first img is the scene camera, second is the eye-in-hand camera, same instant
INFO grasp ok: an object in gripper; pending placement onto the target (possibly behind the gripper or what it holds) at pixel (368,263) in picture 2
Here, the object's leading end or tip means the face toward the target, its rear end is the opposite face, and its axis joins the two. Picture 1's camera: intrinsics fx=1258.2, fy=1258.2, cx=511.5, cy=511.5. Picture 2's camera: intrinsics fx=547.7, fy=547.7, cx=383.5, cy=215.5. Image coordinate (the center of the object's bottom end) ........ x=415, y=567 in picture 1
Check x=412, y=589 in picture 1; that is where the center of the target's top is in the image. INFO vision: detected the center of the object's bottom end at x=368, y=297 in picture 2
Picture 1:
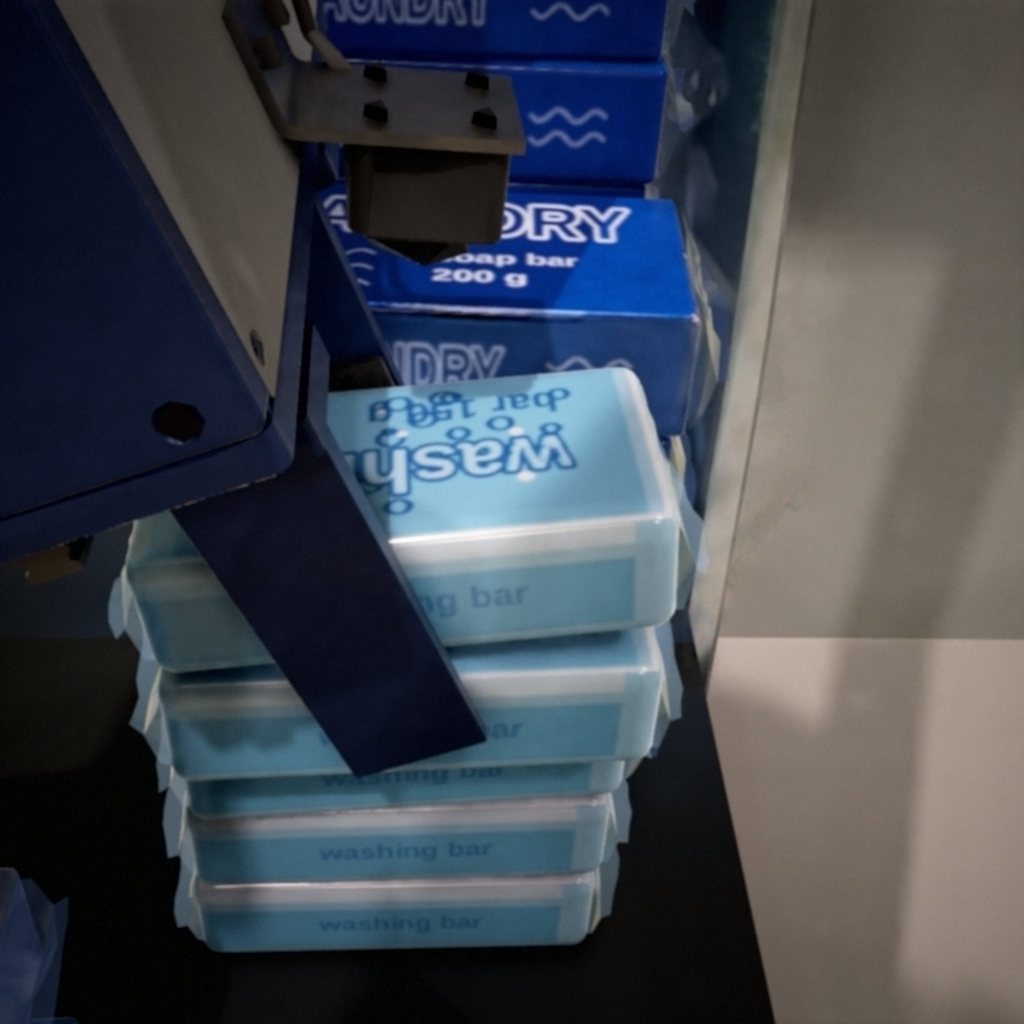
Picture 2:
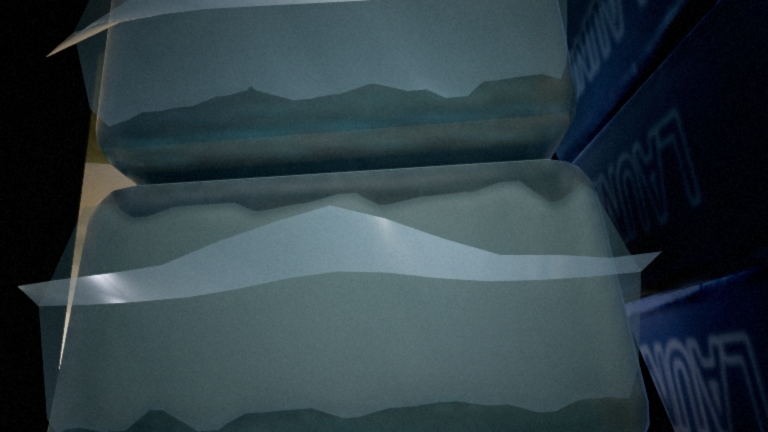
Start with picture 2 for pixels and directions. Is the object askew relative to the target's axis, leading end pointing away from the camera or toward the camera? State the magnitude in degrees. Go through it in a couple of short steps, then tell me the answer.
If it were straight, the object would be seen about 79° from end-on
It's seen about 73° from end-on
Its rear end leans 79 - 73 = 6° toward the camera, so its leading end points away from the camera
So: away, 6°
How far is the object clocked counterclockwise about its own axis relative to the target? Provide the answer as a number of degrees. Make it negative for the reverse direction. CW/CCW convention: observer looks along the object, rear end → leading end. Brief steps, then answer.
Across its leading end, its midline runs from x=232, y=305 to x=504, y=289
Matched to the target, that would run from x=232, y=306 to x=505, y=288
So it's rolled about 1° clockwise
So: -1
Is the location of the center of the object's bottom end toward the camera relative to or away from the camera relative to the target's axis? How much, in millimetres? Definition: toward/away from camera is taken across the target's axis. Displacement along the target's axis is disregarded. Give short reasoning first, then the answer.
Picture 2: leading end at x=368, y=297, target at x=368, y=263
Picture 1: leading end at x=415, y=567, target at x=412, y=589
Let g be the gap along the axis, d the offset away from picture 2's camera, and s the offset to the right in picture 2
s ≈ -0.4 mm
In picture 2 it looks 6.1 mm out along the axis: 0.97 g + 0.25 d = 6.1
In picture 1 it looks 0.7 mm across the axis (right is positive): 1.0 d + 0.03 s = 0.7
Solving: g = 6.1 mm, d = 0.7 mm
So: away, 0.7 mm
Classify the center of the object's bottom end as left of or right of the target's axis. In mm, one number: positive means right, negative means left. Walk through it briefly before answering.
Leading end at x=368, y=297, target at x=368, y=263
Gap along the axis ≈ 6.1 mm
Pushed straight on, it lands at x=366, y=264
Its miss has a component of 2.0 px left
Scale that way ≈ 5.54 px/mm
Offset = 2.0 / 5.54 = 0.4 mm
So: -0.4
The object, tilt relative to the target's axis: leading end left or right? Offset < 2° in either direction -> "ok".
ok
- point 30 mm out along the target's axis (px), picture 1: x=411, y=470
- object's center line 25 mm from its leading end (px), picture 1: x=402, y=468
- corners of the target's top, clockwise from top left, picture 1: x=187, y=521, x=620, y=510, x=661, y=664, x=161, y=684
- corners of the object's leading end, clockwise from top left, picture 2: x=95, y=177, x=583, y=145, x=474, y=344, x=285, y=356
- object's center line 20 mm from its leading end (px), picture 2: x=373, y=417
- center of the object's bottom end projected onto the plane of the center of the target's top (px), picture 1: x=415, y=590
